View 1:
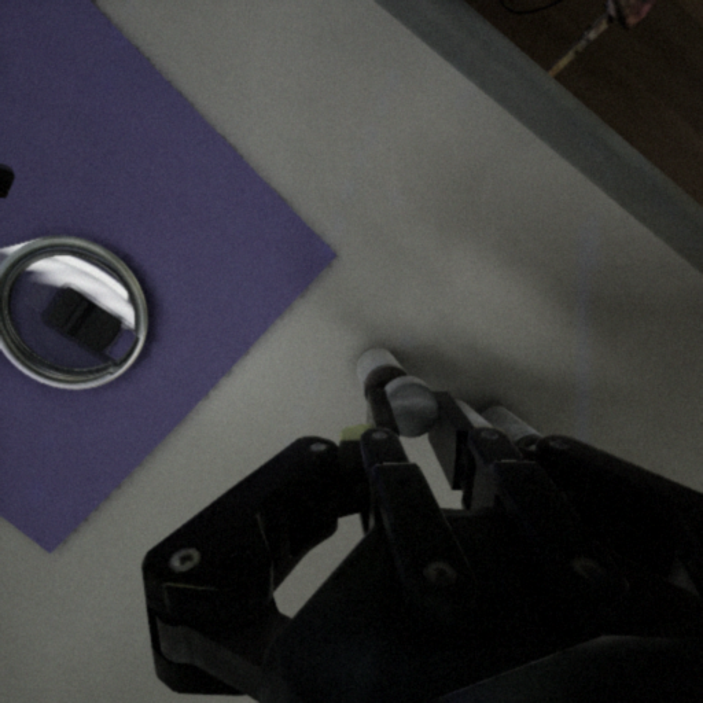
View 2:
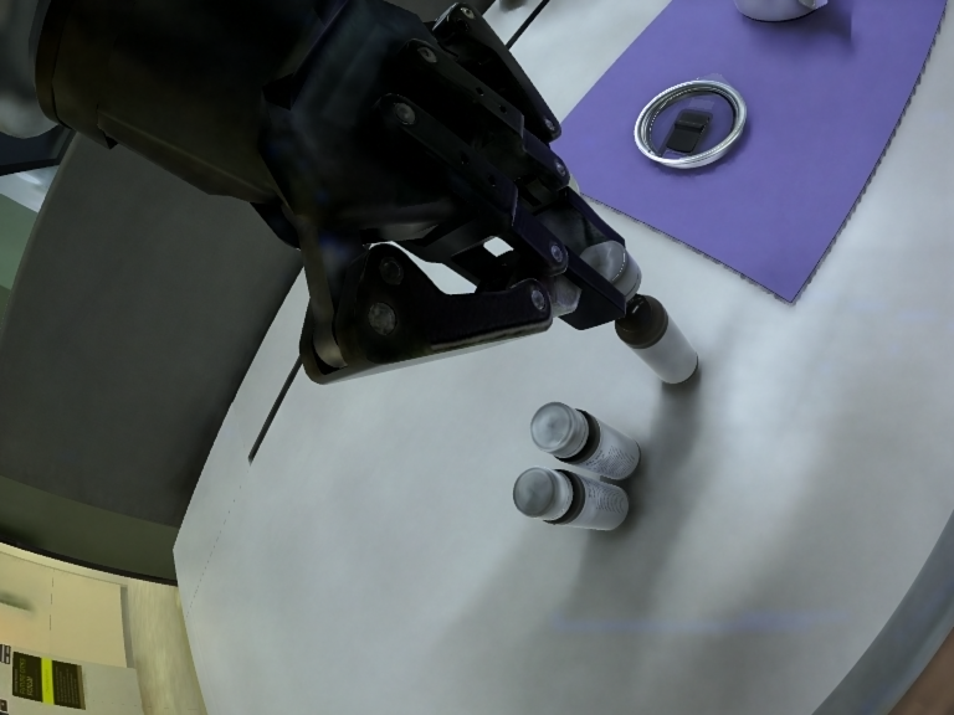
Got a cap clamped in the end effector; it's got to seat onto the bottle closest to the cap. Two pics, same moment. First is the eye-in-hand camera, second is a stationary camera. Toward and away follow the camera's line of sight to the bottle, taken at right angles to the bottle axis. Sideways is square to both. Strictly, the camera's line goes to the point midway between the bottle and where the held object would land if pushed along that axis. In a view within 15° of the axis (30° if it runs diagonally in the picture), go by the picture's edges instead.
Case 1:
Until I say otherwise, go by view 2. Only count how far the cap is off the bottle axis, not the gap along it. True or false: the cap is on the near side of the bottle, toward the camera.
True

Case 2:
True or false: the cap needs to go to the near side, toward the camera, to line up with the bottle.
False

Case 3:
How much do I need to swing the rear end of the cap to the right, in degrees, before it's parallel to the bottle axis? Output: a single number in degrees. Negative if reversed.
-1
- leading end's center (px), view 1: x=406, y=401
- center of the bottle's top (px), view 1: x=392, y=395
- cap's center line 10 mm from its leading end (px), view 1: x=410, y=408
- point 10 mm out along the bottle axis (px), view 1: x=395, y=402
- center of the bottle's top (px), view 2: x=630, y=310
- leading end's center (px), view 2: x=615, y=282
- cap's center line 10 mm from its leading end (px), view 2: x=604, y=268
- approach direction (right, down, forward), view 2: [0.64, 0.35, 0.68]
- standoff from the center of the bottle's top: 26 mm
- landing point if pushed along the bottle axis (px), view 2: x=641, y=311
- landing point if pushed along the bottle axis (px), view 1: x=396, y=386
